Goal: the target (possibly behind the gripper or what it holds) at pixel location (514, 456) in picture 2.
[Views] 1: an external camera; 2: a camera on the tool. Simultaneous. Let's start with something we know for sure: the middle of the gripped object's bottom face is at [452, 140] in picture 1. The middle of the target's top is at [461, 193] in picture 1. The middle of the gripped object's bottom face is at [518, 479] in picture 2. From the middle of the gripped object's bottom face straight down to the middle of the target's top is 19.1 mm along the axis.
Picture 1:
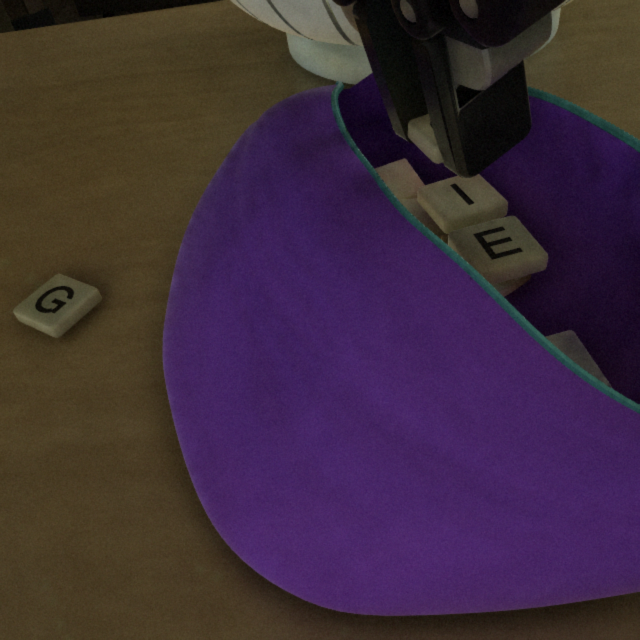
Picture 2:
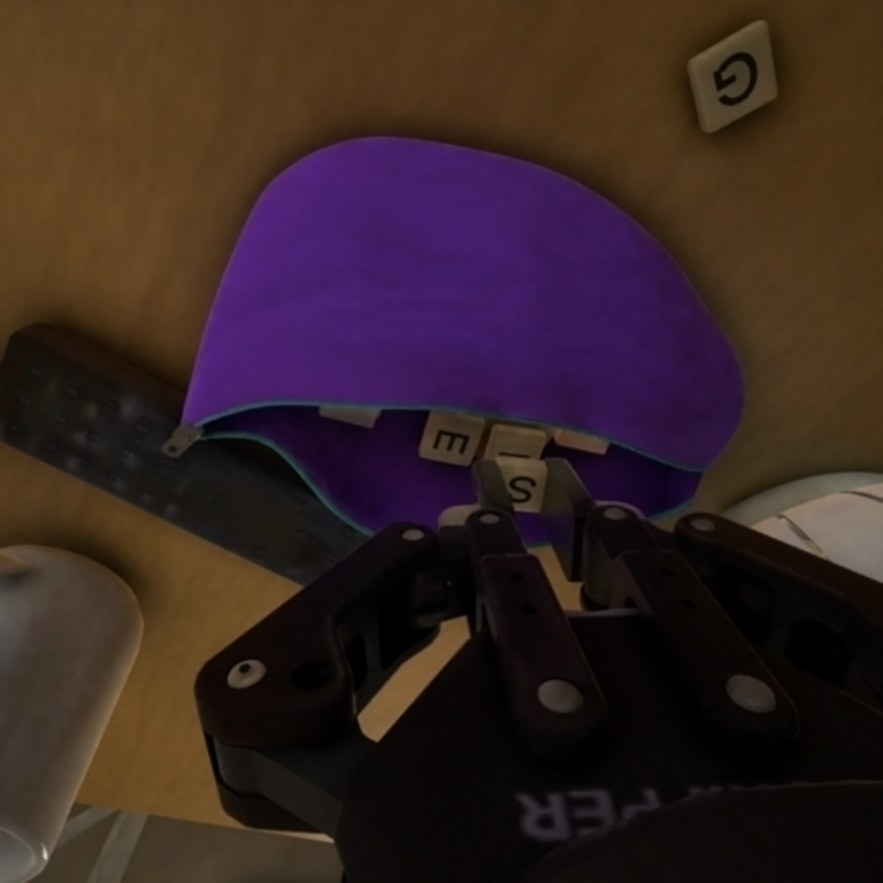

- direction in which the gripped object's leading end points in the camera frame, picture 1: [0.08, 0.73, 0.68]
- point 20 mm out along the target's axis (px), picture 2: [523, 493]
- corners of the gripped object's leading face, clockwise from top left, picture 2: [497, 453], [556, 460], [538, 503], [482, 497]
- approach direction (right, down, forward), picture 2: [-0.04, -0.58, 0.81]
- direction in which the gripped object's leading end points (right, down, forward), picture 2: [-0.04, -0.63, 0.78]
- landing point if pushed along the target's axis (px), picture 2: [509, 444]
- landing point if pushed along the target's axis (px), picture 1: [451, 204]
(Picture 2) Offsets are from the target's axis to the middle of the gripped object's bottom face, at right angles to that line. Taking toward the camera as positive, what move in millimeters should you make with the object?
-5.5 mm
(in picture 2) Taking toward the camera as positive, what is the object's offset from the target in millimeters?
5.5 mm
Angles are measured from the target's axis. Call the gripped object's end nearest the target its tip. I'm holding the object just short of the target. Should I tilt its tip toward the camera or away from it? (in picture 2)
Away from the camera.
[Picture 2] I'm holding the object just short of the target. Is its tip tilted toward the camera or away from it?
Toward the camera.
